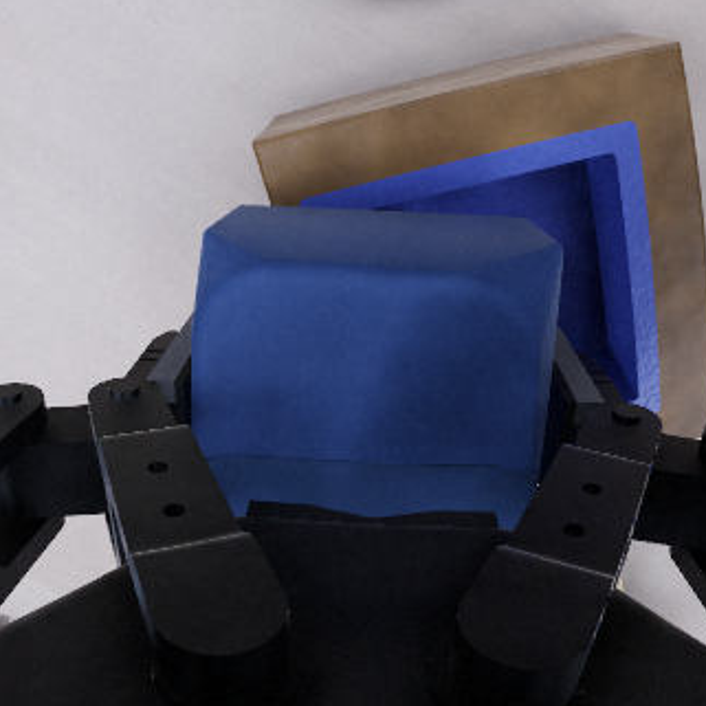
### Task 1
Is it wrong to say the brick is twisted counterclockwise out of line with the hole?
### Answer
Yes

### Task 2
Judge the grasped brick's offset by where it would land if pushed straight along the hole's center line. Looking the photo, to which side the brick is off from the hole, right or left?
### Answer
Left

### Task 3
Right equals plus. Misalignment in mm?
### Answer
-31 mm

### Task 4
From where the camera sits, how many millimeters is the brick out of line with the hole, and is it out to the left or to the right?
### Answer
31 mm, to the left

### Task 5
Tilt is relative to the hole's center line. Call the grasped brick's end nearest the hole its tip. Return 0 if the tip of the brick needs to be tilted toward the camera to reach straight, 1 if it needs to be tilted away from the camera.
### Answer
0

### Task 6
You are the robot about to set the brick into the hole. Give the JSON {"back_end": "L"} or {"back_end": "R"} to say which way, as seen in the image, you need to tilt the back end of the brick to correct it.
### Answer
{"back_end": "L"}
